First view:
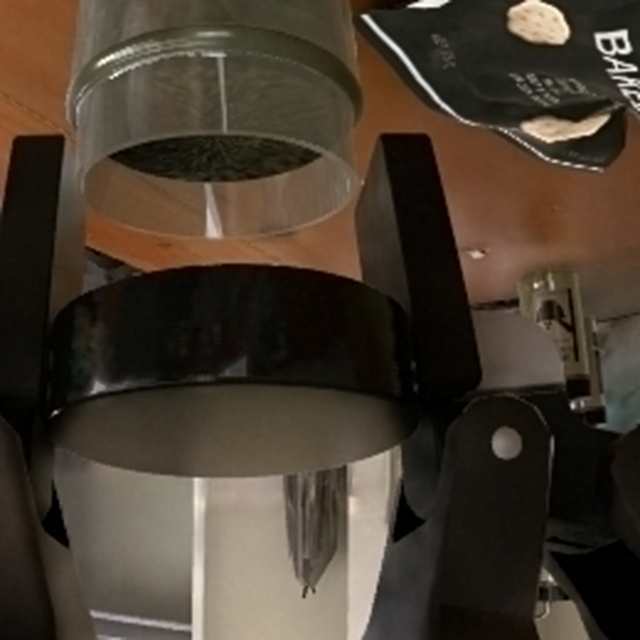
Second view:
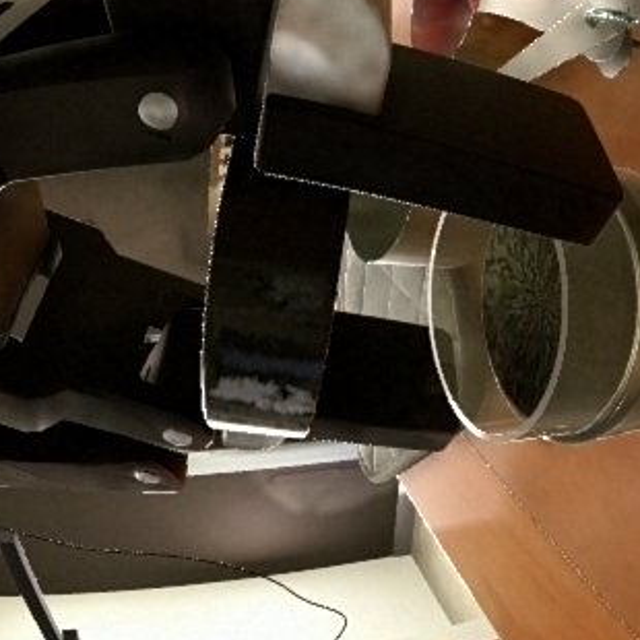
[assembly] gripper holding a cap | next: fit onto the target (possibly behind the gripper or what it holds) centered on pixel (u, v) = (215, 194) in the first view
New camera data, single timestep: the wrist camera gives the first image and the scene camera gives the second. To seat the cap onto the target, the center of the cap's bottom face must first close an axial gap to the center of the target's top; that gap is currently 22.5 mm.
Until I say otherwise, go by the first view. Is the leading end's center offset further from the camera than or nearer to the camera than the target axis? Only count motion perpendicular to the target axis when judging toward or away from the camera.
Nearer
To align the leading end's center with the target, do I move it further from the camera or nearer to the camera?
Further
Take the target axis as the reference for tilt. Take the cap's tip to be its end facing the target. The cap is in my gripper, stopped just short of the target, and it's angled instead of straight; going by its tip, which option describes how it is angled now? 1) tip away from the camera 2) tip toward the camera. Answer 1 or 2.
1
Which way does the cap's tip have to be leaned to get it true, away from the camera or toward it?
Toward
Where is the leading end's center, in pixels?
[230, 346]
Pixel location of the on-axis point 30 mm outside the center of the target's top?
[215, 410]
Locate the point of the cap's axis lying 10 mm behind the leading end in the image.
[231, 423]
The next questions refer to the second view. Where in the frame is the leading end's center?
[322, 265]
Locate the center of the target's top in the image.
[482, 302]
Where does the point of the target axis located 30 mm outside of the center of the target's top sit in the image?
[268, 307]
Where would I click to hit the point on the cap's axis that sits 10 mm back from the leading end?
[246, 255]
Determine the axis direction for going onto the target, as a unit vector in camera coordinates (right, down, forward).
[0.89, -0.05, 0.44]
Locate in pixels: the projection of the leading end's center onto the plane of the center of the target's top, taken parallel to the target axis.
[475, 266]
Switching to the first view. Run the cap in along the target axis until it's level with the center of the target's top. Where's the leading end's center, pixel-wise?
[228, 179]
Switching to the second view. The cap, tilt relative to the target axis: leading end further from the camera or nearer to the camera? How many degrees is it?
8° nearer
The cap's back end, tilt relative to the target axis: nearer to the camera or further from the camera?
Further
